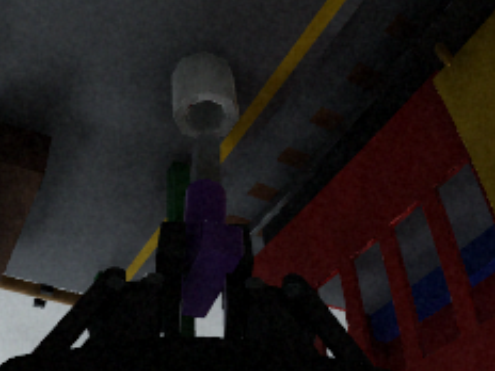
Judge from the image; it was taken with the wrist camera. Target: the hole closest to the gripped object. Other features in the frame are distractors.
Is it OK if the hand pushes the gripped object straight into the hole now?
No. Tilt the gripped object's rear end 4 degrees to the right, pivoting on its leading end. Shift the gripped object 3.2 mm toward the viewer. Then push it straight in.

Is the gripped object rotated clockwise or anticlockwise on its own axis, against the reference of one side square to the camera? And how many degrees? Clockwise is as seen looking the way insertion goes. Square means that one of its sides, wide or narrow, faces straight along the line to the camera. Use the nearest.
Unclear from this view: probably between 36 degrees clockwise and 6 degrees clockwise. I'd look again from closer, or from another side.

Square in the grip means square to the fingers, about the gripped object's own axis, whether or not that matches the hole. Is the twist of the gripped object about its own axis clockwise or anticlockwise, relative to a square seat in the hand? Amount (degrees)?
Can't tell exactly from this view: somewhere between 36 degrees clockwise and 5 degrees clockwise. A closer look or another angle would help.
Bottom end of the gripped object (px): (206, 139)
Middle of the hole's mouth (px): (206, 117)
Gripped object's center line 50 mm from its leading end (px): (203, 258)
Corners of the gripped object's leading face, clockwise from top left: (199, 130), (218, 135), (213, 148), (194, 144)
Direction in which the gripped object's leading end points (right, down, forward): [0.11, -0.79, 0.61]
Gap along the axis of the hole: 8.1 mm
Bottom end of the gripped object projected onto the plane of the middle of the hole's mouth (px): (205, 124)
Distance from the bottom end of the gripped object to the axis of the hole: 3.3 mm
